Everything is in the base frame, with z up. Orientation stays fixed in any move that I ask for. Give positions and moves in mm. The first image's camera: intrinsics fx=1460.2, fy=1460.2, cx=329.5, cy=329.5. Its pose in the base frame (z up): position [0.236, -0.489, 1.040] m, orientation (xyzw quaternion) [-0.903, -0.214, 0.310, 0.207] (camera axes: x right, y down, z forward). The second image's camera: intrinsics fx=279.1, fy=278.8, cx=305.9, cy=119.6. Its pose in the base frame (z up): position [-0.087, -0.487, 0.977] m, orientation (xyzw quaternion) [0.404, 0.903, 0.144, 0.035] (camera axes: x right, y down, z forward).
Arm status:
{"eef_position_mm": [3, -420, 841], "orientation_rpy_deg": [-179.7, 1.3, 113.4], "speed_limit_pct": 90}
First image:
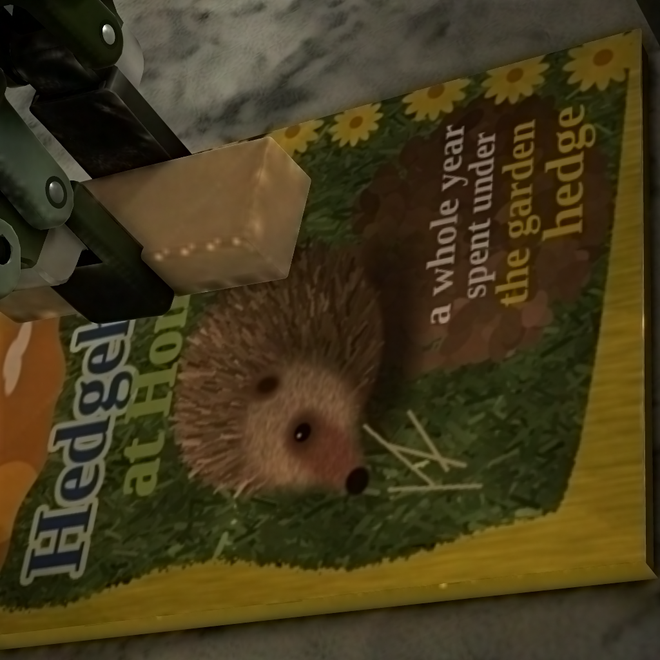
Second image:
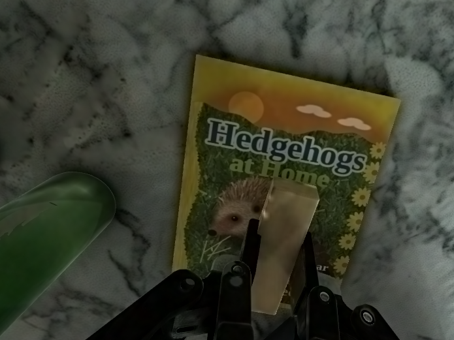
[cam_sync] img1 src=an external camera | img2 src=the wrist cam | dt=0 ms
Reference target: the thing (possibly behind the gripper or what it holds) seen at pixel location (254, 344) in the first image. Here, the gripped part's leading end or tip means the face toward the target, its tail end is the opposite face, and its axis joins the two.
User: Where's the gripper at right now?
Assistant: [3, -420, 841]

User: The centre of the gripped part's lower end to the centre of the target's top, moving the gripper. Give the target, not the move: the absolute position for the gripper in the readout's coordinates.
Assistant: [6, -420, 805]
